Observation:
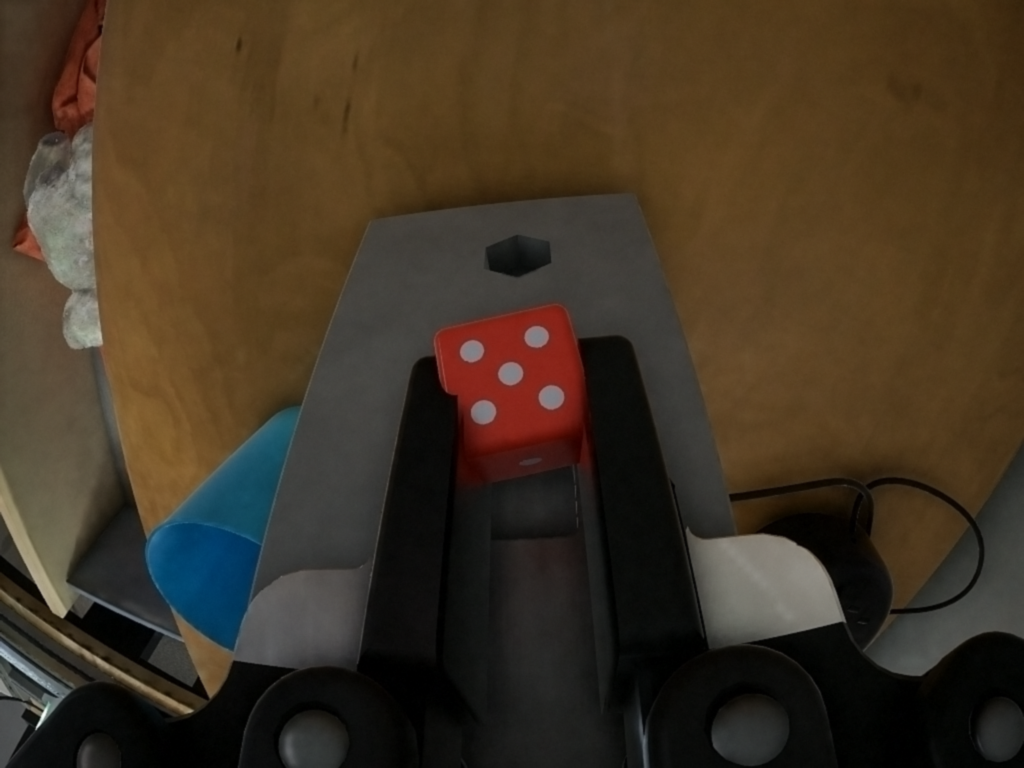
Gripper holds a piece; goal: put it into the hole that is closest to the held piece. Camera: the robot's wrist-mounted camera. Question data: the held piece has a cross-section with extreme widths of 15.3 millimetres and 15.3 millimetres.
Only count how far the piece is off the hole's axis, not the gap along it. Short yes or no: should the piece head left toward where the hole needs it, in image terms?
Yes
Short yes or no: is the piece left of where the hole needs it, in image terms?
No
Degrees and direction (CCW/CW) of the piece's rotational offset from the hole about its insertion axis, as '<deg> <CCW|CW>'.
9.6 CCW
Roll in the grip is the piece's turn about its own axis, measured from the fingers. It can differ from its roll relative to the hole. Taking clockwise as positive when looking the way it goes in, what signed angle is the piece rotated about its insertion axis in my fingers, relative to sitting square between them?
-8.3°
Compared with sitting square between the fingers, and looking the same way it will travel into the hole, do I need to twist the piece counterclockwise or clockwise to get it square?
clockwise
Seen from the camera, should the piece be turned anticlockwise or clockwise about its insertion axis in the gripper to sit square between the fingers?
Clockwise
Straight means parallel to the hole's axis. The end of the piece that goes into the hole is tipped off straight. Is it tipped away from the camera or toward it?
away
